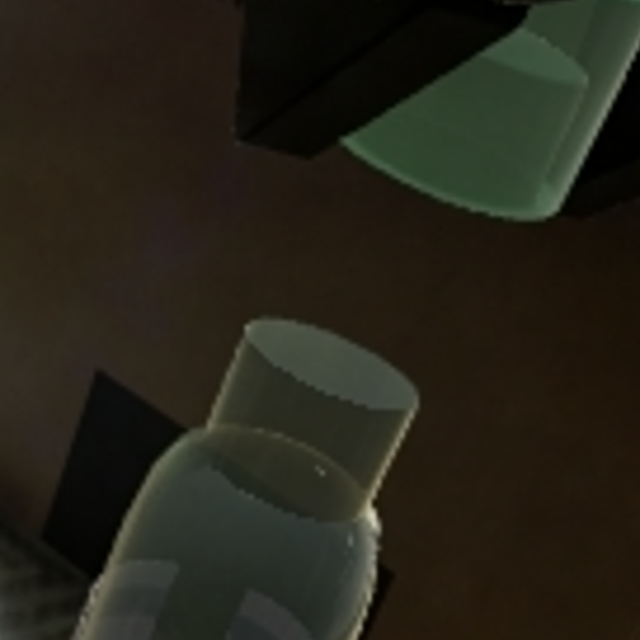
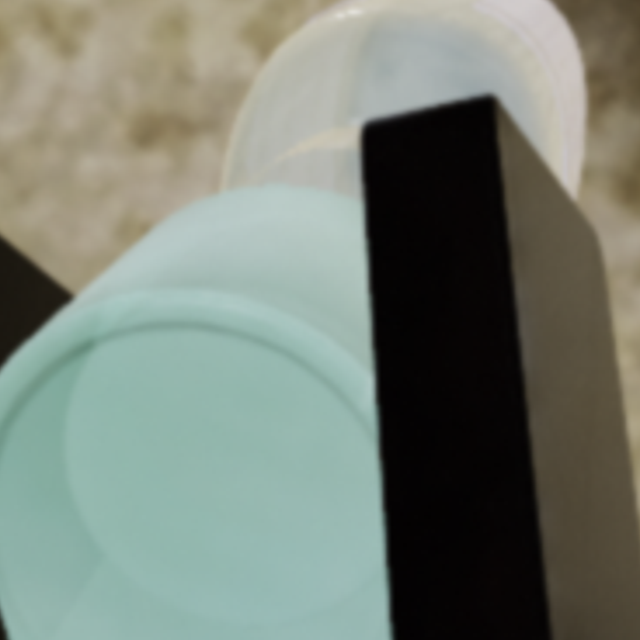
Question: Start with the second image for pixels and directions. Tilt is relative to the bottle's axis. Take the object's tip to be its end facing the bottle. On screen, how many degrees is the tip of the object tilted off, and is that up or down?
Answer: 7.0°, up
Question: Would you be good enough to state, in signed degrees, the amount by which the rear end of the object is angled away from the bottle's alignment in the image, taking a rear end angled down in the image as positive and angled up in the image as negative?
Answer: +7.0°
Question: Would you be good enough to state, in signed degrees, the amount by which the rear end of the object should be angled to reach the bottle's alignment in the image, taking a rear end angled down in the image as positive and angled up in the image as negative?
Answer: -7.0°
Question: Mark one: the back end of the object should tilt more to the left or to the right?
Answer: right
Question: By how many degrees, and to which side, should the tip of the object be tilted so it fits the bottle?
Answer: 3.4° to the left
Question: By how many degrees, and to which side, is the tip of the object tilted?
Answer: 3.4° to the right
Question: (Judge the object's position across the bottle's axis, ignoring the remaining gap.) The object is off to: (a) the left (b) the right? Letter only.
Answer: b
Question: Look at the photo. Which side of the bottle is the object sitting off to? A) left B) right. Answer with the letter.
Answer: B
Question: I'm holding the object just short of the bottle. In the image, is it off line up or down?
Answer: down
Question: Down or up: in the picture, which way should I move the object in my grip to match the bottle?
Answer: up
